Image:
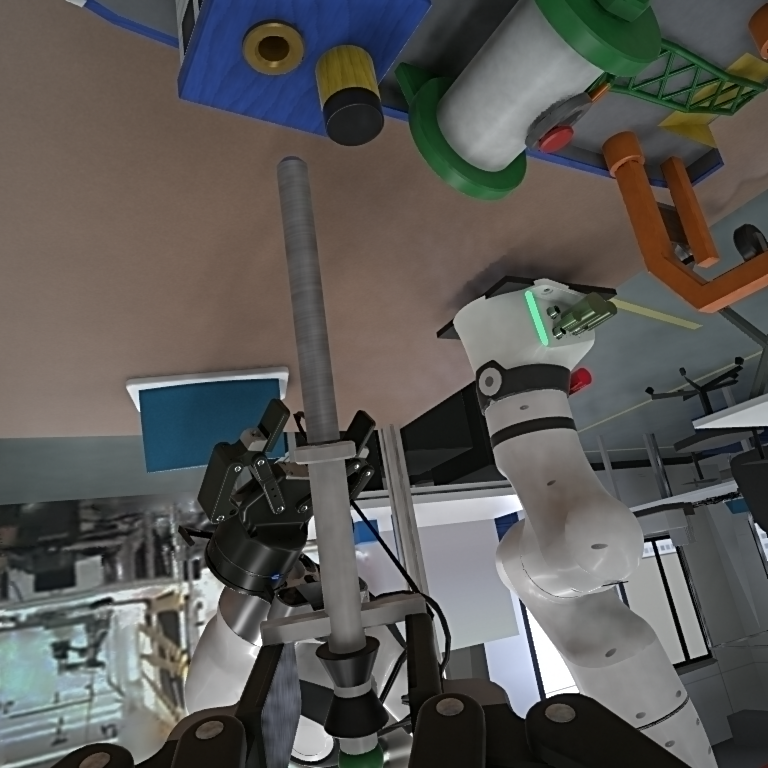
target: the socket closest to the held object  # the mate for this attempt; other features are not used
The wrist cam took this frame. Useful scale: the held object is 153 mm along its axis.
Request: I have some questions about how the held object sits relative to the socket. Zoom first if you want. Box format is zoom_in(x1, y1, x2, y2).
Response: zoom_in(40, 0, 370, 330)
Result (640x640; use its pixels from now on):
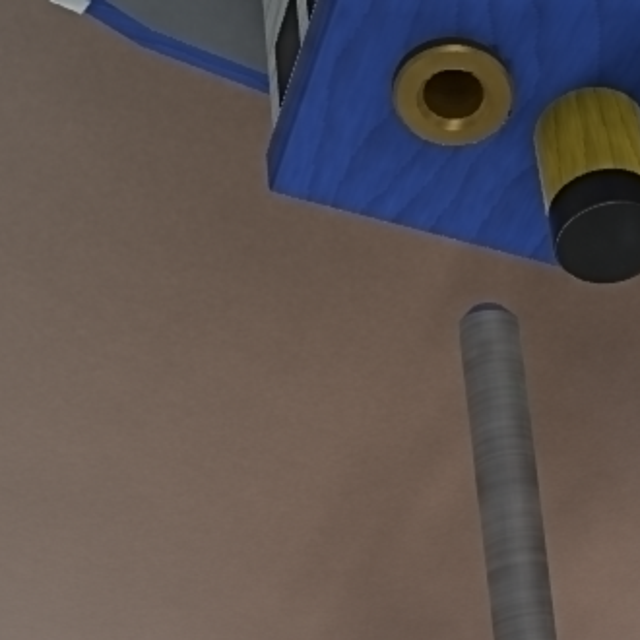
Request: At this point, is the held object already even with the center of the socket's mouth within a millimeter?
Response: no
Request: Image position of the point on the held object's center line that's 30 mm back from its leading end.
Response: (513, 536)
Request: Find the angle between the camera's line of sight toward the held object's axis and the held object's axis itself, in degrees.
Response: 67 degrees
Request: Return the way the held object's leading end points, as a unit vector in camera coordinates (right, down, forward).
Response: [-0.12, -0.99, 0.06]
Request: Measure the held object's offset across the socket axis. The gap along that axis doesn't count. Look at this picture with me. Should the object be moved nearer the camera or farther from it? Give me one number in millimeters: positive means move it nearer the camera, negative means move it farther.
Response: -1.5 mm
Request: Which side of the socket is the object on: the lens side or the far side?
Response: the lens side
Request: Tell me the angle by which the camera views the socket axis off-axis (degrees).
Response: 43 degrees
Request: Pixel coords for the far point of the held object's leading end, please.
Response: (488, 321)
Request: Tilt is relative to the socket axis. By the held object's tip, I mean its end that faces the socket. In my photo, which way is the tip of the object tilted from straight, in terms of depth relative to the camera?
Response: Toward the camera
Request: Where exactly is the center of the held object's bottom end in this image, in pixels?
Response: (487, 309)
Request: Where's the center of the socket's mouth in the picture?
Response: (454, 100)
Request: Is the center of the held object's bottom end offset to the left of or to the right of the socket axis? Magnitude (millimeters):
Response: right, 0.3 mm
